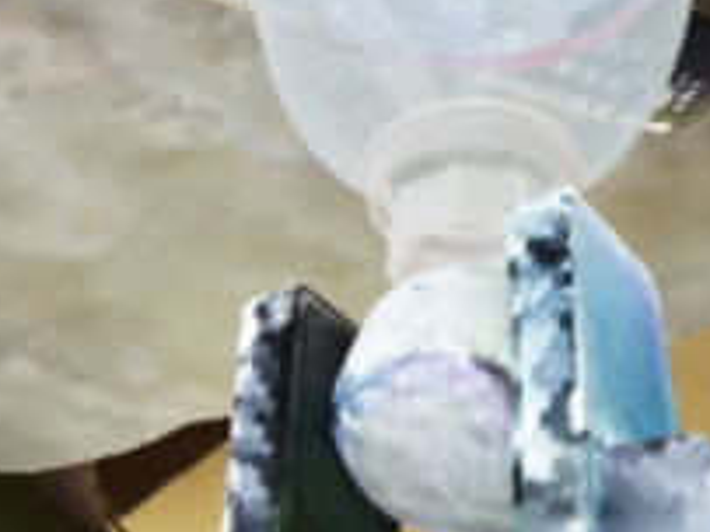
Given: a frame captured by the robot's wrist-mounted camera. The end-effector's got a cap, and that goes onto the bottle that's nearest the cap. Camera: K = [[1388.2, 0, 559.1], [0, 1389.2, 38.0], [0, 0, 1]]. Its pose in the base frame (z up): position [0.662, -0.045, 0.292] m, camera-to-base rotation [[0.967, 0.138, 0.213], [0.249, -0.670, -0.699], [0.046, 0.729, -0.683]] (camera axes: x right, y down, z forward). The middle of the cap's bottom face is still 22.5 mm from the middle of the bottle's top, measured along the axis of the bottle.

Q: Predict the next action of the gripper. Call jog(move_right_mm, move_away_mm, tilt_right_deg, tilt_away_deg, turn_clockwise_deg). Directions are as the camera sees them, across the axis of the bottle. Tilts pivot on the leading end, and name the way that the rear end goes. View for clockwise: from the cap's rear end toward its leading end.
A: jog(-0.8, 13.4, 13, 24, 0)
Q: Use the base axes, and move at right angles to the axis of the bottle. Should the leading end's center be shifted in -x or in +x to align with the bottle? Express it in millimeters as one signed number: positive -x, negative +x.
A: -2
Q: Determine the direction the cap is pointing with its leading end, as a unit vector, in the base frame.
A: [0.30, -0.35, -0.89]
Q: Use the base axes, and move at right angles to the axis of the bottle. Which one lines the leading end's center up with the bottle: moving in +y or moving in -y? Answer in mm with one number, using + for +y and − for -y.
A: -13
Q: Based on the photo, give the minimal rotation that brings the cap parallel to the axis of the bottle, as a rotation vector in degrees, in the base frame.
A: [21, 18, 0]
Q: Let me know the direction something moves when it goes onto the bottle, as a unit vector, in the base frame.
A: [0.00, 0.00, -1.00]
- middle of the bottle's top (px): [474, 267]
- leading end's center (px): [482, 377]
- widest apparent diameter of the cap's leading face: 259 px
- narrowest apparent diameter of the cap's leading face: 210 px
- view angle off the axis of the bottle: 56 degrees
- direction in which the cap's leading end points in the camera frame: [0.16, -0.37, 0.91]
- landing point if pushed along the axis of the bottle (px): [480, 200]
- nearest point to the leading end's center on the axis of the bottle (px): [475, 439]
